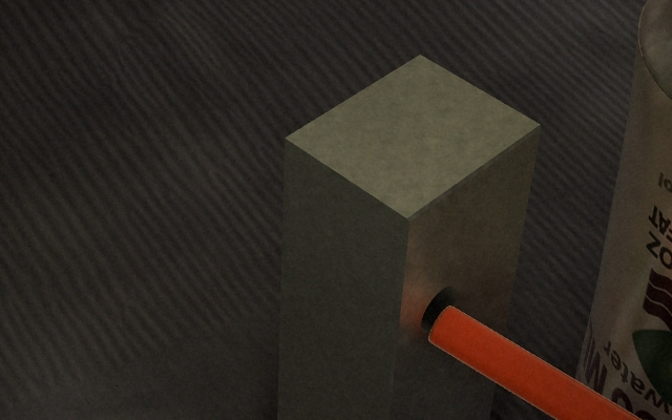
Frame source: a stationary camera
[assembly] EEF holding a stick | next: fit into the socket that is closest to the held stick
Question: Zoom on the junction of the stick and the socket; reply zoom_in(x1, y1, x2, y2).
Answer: zoom_in(350, 240, 530, 420)
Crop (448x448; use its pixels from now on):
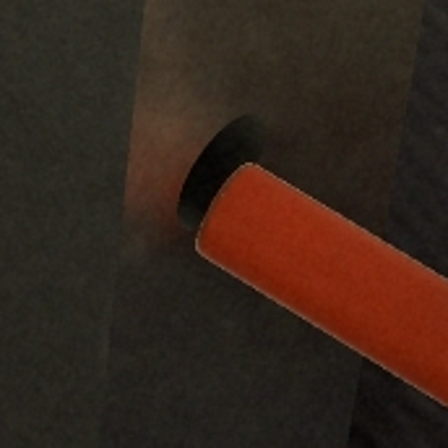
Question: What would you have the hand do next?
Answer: Tilt the stick's tail end 4° toward the bottom of the picture and 8° nearer to the camera, pivoting on its leading end. Move the stick 0.002 m toward the top of the picture. Then guide it straight in.
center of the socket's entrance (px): (222,171)
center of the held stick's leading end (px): (224,207)
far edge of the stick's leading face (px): (235,215)
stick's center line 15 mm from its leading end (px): (388,307)
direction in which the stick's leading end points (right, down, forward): [-0.81, -0.47, 0.36]
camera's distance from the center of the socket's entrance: 28.3 cm
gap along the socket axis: 0.002 m
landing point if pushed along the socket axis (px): (206,194)
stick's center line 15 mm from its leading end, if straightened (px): (375,313)
